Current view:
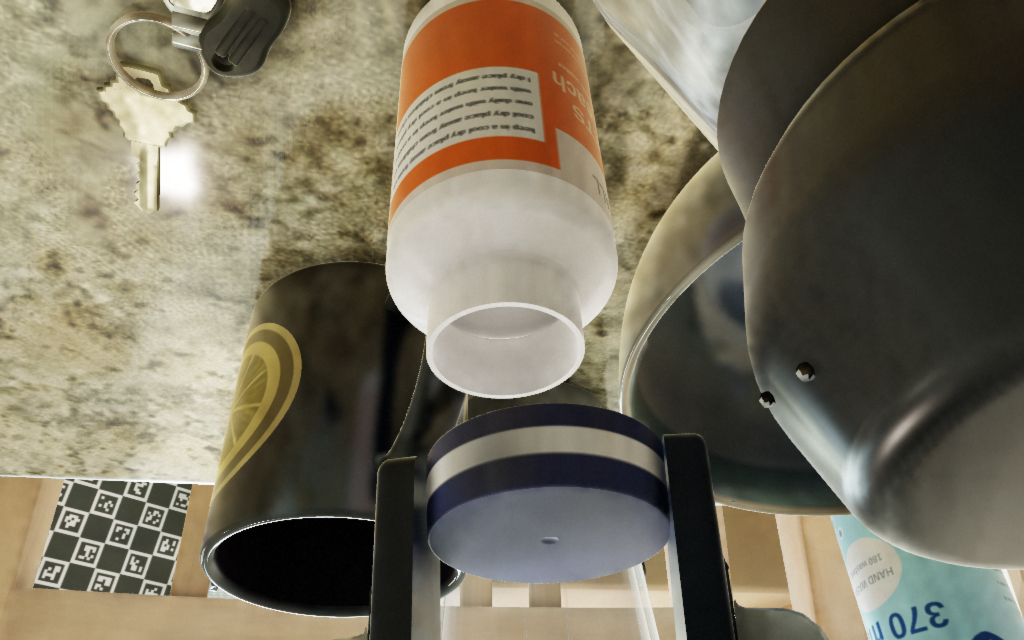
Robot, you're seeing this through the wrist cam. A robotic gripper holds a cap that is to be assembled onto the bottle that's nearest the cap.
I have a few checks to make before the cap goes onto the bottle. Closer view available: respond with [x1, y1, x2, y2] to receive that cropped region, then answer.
[350, 160, 830, 640]
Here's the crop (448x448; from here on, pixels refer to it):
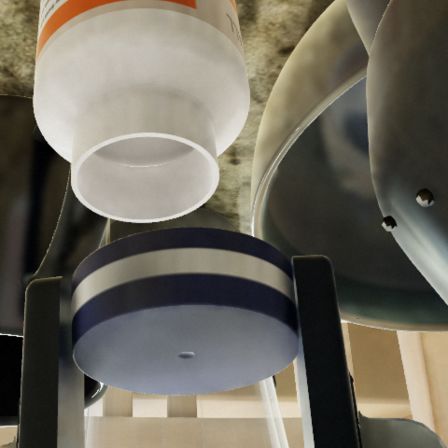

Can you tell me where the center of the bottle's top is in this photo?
(145,181)

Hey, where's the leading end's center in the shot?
(182,284)

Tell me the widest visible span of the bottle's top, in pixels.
149

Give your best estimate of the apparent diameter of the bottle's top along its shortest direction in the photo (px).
90

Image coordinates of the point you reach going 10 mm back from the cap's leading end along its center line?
(185,336)

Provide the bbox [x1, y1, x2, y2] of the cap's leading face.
[71, 224, 293, 331]

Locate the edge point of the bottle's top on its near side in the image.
(141,132)

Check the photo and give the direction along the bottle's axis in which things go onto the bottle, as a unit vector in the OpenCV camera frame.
[-0.04, -0.77, 0.64]

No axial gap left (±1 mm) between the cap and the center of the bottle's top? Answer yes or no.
no

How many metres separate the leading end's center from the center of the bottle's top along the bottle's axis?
0.0294 m

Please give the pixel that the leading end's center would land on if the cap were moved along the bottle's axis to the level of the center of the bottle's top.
(173,158)

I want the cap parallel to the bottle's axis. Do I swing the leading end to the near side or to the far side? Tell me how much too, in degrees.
1° to the far side

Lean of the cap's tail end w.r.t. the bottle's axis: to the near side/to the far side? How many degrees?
1° to the far side

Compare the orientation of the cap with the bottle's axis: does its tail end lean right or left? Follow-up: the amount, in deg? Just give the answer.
1° left

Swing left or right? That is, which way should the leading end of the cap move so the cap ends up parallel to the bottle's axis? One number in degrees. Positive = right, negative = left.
-1

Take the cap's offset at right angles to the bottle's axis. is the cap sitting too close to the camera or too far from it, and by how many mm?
too close to the camera, 7.3 mm

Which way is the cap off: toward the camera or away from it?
Toward the camera, 7.3 mm.
